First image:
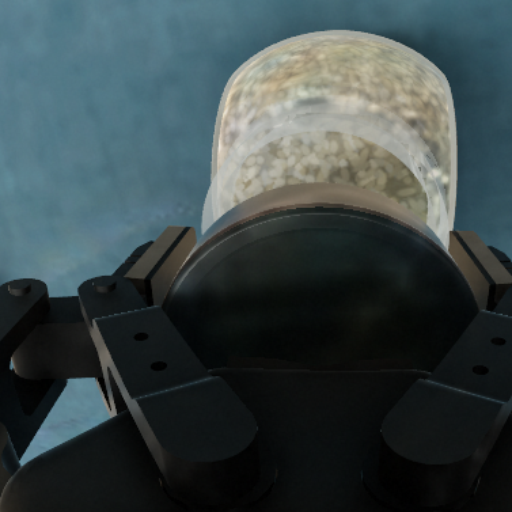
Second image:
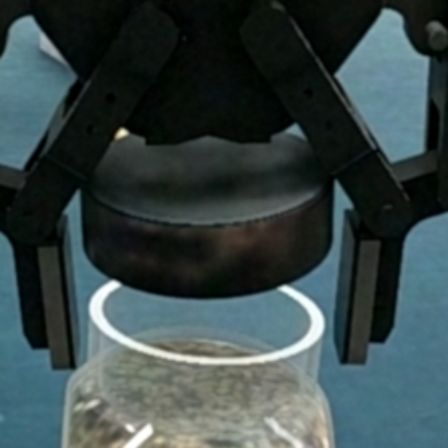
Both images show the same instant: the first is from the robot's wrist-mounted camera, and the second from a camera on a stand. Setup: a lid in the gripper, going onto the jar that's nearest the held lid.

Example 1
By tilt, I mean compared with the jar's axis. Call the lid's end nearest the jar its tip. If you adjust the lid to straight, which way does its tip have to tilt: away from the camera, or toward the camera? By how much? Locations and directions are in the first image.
Toward the camera, 7 degrees

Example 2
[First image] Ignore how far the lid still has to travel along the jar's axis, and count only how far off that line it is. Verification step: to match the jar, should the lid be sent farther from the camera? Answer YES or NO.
NO

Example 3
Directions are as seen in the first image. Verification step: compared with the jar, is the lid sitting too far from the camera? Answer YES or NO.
YES

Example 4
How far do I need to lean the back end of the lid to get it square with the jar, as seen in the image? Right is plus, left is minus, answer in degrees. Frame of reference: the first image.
-4°

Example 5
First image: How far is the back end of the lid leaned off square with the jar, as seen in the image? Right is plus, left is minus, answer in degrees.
4°

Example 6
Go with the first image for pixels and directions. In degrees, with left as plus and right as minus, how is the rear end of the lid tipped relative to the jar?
-4°

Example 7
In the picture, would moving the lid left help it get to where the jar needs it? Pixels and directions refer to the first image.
Yes
